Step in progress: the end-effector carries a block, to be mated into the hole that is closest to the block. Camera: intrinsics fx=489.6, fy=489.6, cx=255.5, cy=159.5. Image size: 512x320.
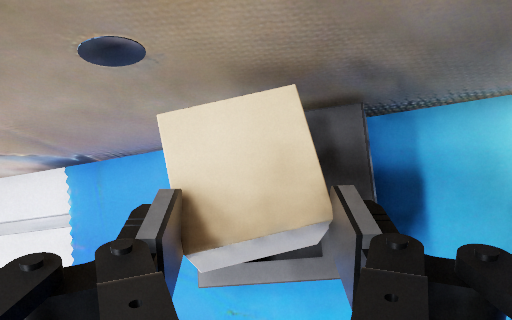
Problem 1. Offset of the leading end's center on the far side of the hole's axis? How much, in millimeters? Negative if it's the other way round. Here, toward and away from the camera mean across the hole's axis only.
-0.2
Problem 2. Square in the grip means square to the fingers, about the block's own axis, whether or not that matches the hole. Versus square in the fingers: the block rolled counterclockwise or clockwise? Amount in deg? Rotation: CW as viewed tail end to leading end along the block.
13° counterclockwise
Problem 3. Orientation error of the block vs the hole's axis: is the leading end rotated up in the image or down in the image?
Down
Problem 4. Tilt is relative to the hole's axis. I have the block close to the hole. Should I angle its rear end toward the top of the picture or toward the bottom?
Bottom
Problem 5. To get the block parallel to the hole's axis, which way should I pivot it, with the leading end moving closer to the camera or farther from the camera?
Closer
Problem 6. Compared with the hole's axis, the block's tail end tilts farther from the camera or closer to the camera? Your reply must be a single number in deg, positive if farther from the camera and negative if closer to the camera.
-12
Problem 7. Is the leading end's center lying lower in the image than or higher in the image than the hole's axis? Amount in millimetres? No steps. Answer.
0.1 mm higher
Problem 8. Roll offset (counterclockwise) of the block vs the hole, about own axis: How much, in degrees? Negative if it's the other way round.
10
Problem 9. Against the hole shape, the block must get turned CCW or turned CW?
CW
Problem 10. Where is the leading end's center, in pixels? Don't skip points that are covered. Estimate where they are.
[246, 201]
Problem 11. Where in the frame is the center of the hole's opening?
[266, 208]
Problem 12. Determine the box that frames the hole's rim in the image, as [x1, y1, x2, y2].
[214, 151, 322, 264]
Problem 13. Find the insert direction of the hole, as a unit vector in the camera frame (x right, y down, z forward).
[0.27, 0.18, 0.95]
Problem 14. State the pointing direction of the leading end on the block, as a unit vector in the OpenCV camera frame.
[0.00, 0.33, 0.95]
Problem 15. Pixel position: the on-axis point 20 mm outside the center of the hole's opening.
[255, 204]
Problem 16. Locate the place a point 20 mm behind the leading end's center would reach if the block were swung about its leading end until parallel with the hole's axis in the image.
[230, 196]
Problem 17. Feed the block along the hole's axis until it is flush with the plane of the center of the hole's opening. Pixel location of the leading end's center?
[266, 208]
